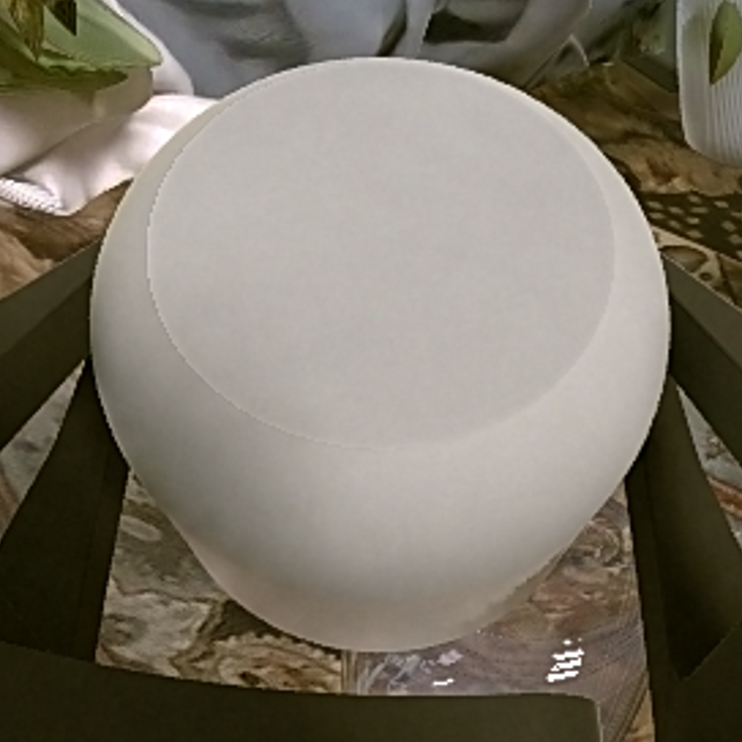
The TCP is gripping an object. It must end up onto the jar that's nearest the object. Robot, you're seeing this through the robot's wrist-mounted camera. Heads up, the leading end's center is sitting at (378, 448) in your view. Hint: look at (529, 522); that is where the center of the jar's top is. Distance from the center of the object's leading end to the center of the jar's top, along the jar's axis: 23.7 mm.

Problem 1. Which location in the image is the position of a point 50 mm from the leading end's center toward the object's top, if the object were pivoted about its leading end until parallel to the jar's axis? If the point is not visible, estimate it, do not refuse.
(387, 189)

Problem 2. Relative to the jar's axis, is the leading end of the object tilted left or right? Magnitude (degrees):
Left, 3°

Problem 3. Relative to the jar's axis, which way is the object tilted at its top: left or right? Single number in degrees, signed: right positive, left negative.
3

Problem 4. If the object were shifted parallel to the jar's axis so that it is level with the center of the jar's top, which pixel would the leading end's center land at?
(375, 532)

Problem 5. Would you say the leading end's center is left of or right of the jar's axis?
Left

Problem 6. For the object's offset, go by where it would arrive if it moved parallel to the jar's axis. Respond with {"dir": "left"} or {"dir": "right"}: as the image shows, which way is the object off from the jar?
{"dir": "left"}

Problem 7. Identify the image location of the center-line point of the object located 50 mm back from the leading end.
(379, 306)

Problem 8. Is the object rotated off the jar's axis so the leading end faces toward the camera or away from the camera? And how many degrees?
Away, 25°

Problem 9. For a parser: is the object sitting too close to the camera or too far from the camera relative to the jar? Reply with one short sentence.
It is too close to the camera.
